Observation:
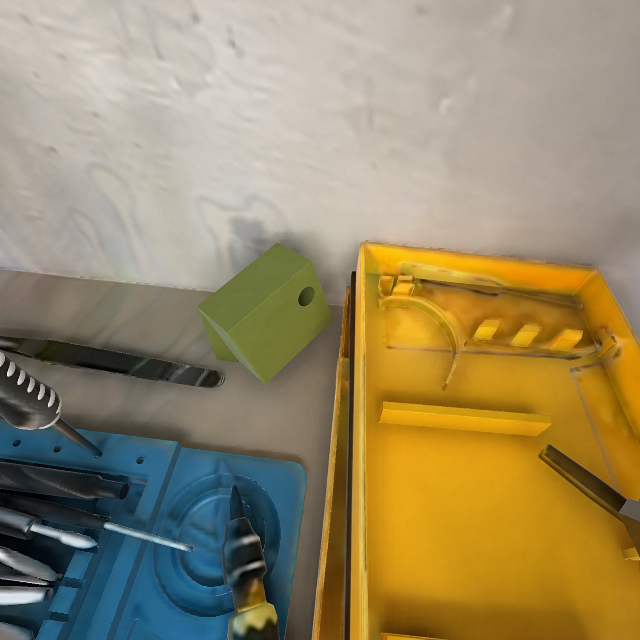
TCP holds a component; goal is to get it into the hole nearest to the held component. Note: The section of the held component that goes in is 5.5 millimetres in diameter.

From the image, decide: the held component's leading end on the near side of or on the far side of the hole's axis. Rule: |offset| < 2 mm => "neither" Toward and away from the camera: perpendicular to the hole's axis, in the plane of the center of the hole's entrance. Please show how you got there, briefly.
Leading end at (542, 449), hole at (306, 296)
Gap along the axis ≈ 90.5 mm
Pushed straight in, it lands at (311, 304)
Its miss has a component of 8.7 px to the far side
Scale that way ≈ 1.6 px/mm
Offset = 8.7 / 1.6 = 5.4 mm
Final answer: far side

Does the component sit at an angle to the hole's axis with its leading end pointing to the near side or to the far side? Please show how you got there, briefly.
If it were straight, the component would be seen about 88° from end-on
It's seen about 101° from end-on
Its rear end leans 101 - 88 = 13° to the far side, so its leading end points to the near side
Final answer: near side

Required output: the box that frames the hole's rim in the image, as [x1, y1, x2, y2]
[298, 286, 314, 306]

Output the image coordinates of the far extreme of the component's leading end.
(541, 448)

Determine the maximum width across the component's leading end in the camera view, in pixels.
18 px

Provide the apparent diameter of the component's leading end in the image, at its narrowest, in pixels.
4 px

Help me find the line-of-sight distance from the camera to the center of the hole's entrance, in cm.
14.7 cm

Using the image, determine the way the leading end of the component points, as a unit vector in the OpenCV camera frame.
[-0.72, -0.57, 0.40]

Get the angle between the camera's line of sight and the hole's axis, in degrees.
50°

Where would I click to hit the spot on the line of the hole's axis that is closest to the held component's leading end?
(545, 443)

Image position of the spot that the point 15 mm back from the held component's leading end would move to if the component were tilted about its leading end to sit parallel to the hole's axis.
(608, 490)

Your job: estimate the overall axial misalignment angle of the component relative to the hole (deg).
14°
